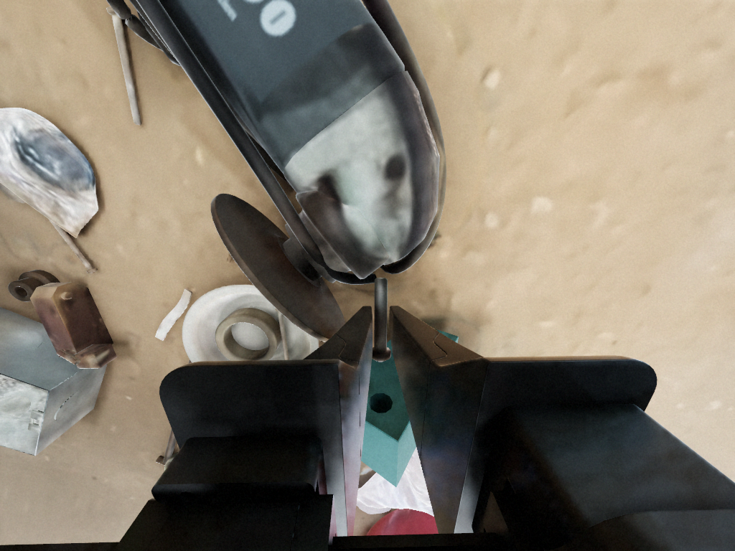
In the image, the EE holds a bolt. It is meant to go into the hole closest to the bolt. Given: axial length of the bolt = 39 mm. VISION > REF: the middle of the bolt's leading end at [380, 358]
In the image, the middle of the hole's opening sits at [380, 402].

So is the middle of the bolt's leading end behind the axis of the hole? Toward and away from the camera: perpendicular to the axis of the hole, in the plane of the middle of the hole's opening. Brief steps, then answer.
Leading end at [380, 358], hole at [380, 402]
Gap along the axis ≈ 32.1 mm
Pushed straight in, it lands at [380, 408]
Its miss has a component of 6.2 px toward the viewer
Scale that way ≈ 1.62 px/mm
Offset = 6.2 / 1.62 = 3.8 mm
Final answer: No
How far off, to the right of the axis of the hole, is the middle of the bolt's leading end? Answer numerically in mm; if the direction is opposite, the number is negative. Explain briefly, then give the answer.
Leading end at [380, 358], hole at [380, 402]
Gap along the axis ≈ 32.1 mm
Pushed straight in, it lands at [380, 408]
Its miss has a component of 0.5 px to the left
Scale that way ≈ 1.88 px/mm
Offset = 0.5 / 1.88 = 0.3 mm
Final answer: -0.3
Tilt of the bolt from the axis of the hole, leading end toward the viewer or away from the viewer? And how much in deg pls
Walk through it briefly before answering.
Leading end at [380, 358]
30 mm back along its center line: [380, 297]
If it were straight, that would be at [380, 302]
The difference has a component of 6.2 px away from the viewer
At about 0.98 px/mm, that's 6.2 / 0.98 = 6.3 mm
Its tail end leans asin(6.3 / 30) = 12° that way, so its leading end points toward the viewer
Final answer: Toward, 12 degrees
